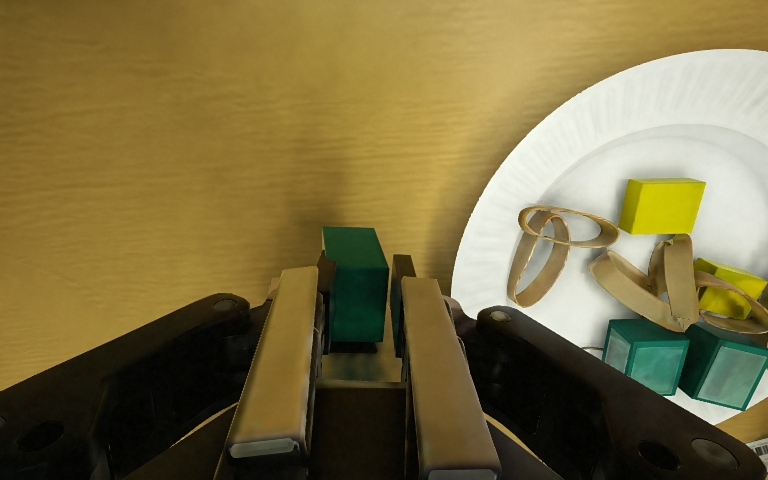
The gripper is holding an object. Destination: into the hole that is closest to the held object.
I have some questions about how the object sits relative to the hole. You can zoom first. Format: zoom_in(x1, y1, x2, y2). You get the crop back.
zoom_in(250, 220, 430, 400)
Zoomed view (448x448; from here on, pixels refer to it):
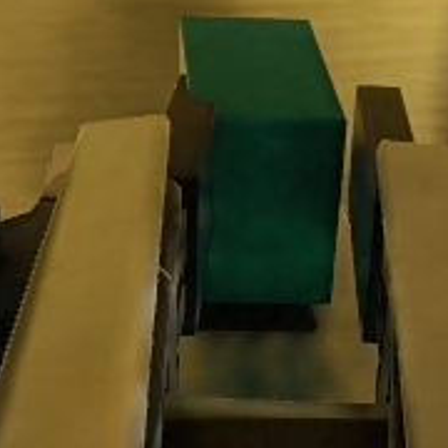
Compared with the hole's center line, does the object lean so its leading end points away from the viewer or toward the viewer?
away
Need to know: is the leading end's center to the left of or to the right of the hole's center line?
right
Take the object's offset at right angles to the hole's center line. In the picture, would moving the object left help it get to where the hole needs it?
Yes
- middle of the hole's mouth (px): (223, 266)
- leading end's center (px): (250, 239)
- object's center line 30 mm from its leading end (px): (250, 88)
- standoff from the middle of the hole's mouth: 5 mm
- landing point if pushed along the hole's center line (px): (250, 267)
